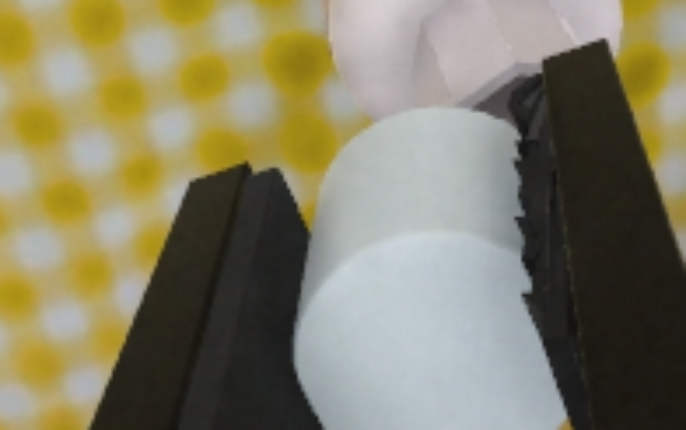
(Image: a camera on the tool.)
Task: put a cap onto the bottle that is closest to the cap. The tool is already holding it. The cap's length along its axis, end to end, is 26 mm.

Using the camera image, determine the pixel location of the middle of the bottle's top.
x=533, y=144
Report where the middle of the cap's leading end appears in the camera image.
x=441, y=220
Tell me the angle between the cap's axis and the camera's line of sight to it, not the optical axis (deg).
29°
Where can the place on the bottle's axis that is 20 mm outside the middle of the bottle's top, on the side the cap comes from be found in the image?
x=578, y=245
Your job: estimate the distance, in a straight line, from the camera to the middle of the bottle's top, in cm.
15.8 cm
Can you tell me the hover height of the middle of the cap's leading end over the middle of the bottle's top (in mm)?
9.9 mm
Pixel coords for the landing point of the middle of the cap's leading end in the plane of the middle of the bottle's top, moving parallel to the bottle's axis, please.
x=426, y=172
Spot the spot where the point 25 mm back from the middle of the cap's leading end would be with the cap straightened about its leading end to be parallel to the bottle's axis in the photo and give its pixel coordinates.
x=488, y=371
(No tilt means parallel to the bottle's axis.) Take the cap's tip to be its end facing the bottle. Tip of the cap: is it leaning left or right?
Right.
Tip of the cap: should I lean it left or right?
Left.
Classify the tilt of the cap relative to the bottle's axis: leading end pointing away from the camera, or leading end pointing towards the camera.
away
